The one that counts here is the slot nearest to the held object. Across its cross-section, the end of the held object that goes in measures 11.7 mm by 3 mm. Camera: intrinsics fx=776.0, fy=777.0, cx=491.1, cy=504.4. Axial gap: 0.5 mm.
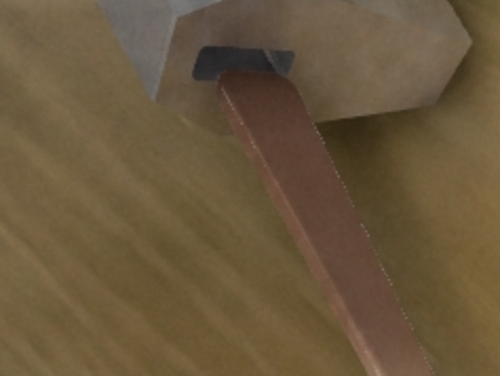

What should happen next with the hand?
Swing the held object's tail end 2° right, pivoting on its leading end. Shift the held object 1.5 mm closer to the camera. Then guide it straight in.
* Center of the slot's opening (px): (245, 65)
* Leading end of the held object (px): (249, 76)
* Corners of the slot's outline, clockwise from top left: (200, 45), (297, 51), (284, 83), (190, 80)
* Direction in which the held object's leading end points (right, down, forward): [-0.46, -0.88, 0.12]
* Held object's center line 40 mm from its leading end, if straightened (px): (390, 324)
